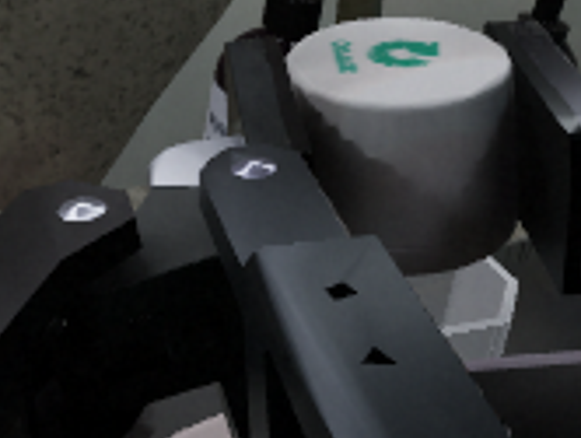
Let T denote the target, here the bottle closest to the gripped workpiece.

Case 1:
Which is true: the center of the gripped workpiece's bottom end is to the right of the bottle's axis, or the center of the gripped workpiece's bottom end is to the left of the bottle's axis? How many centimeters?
left, 0.54 cm

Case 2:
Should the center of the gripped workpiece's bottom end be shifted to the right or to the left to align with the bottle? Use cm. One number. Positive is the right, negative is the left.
+0.54

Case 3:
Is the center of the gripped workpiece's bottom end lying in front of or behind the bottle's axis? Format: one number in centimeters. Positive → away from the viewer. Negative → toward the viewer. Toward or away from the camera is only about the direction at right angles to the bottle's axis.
+0.31

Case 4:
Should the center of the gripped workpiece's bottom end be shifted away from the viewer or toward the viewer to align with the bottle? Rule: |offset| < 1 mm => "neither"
toward

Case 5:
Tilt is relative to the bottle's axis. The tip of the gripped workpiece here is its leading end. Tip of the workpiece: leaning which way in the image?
Right
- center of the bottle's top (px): (422, 273)
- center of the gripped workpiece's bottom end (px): (396, 210)
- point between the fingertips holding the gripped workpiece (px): (379, 93)
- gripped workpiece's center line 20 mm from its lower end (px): (397, 79)
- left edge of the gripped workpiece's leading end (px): (281, 197)
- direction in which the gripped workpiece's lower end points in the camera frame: [0.06, 0.93, 0.36]
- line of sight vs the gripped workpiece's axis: 59°
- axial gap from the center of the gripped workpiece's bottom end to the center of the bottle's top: 0.67 cm
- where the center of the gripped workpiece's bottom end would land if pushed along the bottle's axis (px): (386, 251)
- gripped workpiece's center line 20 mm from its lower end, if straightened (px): (426, 81)
